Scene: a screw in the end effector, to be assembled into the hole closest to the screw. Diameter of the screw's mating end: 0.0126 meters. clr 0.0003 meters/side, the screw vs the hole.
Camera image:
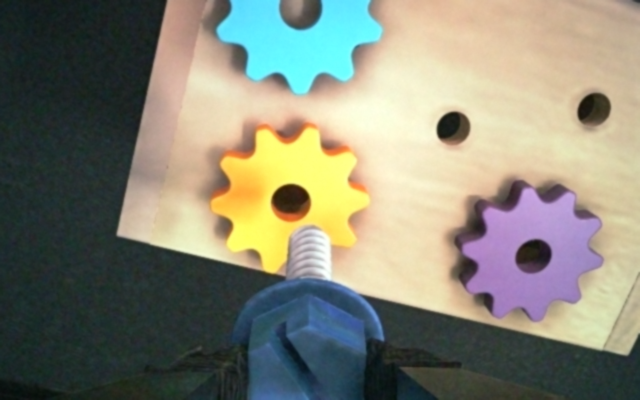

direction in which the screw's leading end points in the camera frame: [-0.01, -0.43, 0.90]
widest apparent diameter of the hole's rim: 40 px
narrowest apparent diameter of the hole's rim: 37 px
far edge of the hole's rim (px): (293, 221)
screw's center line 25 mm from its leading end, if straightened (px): (313, 276)
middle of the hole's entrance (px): (290, 203)
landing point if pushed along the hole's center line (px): (301, 209)
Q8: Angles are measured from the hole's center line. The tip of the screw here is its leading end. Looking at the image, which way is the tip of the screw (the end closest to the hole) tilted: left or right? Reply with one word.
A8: right
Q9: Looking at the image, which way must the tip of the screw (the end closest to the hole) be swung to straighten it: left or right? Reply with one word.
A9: left
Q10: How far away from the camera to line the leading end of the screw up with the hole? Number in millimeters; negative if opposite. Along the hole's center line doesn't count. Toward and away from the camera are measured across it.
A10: -3
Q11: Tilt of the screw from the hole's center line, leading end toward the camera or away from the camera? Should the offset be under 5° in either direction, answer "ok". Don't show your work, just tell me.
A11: toward
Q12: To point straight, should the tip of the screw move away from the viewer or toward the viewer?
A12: away
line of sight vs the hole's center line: 18°
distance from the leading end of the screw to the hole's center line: 4 mm
